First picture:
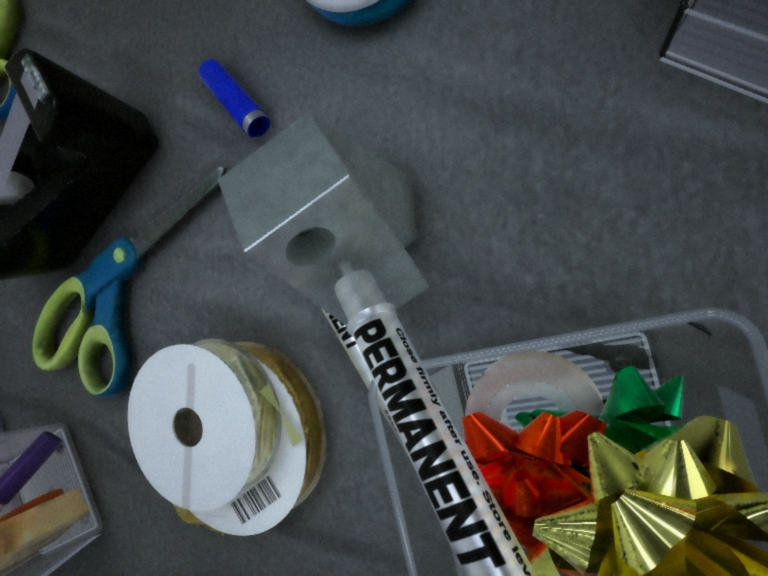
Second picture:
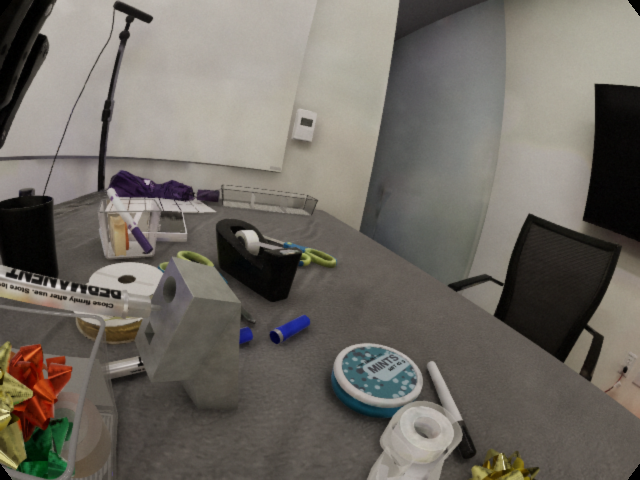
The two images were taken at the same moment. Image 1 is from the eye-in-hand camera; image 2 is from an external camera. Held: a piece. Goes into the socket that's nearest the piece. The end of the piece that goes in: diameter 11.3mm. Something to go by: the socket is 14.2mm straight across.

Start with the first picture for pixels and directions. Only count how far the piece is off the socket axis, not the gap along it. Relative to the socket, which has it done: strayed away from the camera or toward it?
away
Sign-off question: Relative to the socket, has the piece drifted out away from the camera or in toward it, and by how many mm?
Out away from the camera, 9.1 mm
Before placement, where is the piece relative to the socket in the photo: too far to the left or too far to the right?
It's too far to the right.
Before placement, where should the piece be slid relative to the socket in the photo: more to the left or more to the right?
It should be slid more to the left.
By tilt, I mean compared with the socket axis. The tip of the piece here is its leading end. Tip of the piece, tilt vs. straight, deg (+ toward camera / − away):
4°
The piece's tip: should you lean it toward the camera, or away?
away
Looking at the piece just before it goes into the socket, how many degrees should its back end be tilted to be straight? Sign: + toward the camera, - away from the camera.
+4°
